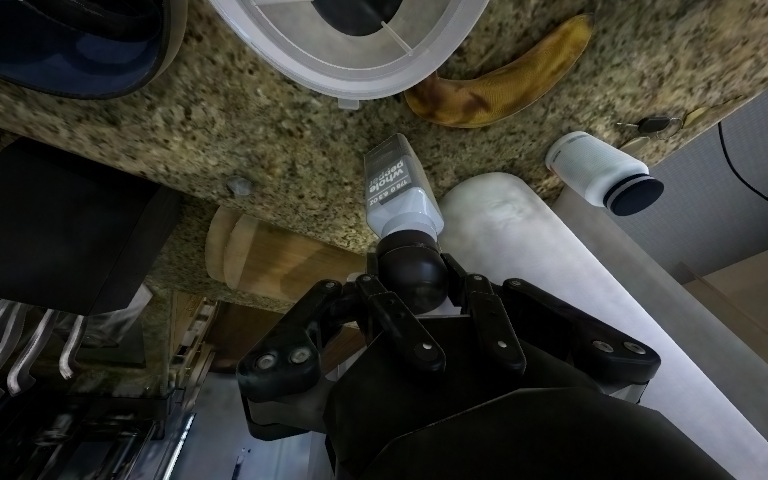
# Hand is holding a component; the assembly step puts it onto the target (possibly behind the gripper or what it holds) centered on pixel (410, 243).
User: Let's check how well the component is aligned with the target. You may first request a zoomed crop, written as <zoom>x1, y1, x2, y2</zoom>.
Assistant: <zoom>340, 180, 470, 310</zoom>
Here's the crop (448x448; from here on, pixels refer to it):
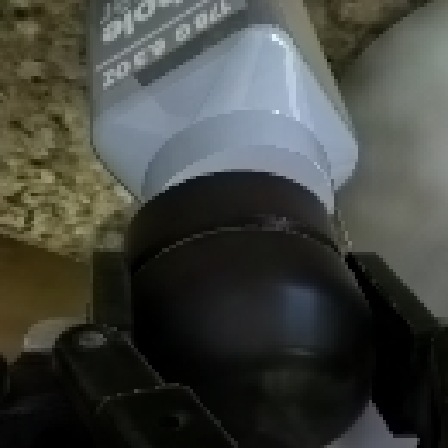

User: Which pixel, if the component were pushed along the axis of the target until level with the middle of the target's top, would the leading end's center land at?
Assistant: x=224, y=232

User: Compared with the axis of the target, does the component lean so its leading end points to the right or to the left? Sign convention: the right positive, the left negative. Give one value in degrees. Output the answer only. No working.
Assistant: +2

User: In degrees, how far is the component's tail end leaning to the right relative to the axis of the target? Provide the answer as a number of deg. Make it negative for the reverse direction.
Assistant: -2

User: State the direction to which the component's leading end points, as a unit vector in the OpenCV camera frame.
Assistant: [-0.06, -0.73, 0.68]

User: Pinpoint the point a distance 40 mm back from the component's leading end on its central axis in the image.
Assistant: x=252, y=406

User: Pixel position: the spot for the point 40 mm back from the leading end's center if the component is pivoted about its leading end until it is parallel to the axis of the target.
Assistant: x=257, y=401

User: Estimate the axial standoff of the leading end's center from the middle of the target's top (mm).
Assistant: 3.6 mm

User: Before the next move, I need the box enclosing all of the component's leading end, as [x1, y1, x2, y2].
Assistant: [121, 168, 332, 307]

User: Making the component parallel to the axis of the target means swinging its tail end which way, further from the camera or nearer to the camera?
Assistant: Nearer

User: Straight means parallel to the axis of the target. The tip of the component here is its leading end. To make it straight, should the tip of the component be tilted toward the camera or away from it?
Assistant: The tip should be tilted 2° away from the camera.

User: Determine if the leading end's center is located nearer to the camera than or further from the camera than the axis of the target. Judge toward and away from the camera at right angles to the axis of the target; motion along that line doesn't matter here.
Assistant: Further

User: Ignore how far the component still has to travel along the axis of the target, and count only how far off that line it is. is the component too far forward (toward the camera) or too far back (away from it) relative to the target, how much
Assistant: too far back, 3.2 mm

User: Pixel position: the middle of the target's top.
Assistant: x=243, y=218

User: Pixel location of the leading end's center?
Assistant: x=226, y=244
